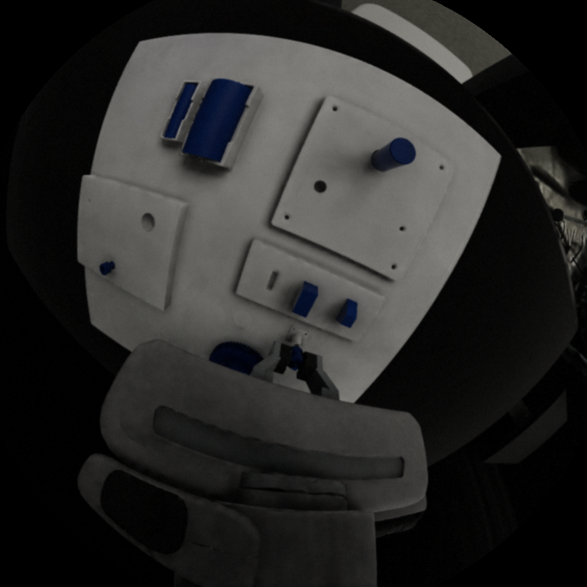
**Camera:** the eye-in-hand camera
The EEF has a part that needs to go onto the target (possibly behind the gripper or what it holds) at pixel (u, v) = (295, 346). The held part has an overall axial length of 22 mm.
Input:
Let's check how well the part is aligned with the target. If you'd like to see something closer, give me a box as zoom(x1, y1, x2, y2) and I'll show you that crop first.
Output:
zoom(240, 300, 340, 400)
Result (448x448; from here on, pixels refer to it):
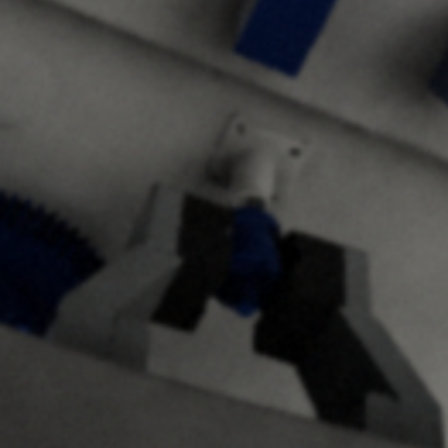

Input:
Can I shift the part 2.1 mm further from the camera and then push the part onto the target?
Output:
Not yet. Swing the part's back end 5.4° to the left and 4.4° further from the camera, pivoting on its leading end. Then make that move, and slide it straight on.

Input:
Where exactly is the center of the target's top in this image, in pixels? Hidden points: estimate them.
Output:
[249, 207]

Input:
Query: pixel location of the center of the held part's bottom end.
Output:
[244, 235]

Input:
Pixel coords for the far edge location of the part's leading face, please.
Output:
[240, 264]

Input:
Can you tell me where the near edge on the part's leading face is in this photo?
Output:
[248, 204]

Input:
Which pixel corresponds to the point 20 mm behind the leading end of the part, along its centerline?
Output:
[246, 304]

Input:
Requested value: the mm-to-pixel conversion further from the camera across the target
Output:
4.1

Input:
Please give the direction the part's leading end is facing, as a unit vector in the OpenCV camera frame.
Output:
[-0.01, -0.35, 0.94]

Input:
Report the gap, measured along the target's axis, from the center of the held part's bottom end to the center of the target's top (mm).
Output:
10.8 mm

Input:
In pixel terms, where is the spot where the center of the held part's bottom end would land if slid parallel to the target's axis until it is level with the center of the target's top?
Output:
[249, 199]
